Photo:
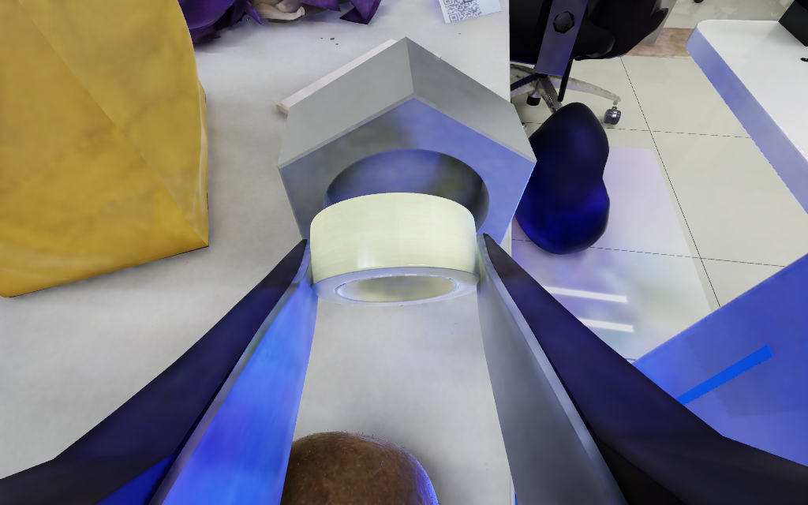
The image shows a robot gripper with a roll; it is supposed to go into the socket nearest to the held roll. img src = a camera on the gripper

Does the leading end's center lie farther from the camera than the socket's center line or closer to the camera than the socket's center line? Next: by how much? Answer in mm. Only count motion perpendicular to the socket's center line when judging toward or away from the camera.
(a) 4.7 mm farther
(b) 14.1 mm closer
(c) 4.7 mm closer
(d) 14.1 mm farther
c

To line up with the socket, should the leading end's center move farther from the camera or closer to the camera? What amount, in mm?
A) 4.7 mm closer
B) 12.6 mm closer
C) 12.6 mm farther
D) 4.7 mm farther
D

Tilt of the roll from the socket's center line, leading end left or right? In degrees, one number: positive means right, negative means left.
1

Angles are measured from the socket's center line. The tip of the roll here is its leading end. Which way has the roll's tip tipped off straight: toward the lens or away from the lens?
Toward the lens, by 16°.

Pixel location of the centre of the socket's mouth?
[407, 214]

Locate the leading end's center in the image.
[393, 229]

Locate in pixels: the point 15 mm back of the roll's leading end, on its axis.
[396, 281]

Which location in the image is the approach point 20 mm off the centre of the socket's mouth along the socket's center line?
[412, 269]

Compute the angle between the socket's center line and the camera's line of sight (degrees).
49°

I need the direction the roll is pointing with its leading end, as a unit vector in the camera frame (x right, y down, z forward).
[-0.06, -0.95, 0.32]

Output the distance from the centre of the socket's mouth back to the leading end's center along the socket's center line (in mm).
9.3 mm

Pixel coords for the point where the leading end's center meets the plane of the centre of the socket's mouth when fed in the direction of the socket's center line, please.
[392, 205]

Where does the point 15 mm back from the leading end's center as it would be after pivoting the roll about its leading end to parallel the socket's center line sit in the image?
[396, 274]
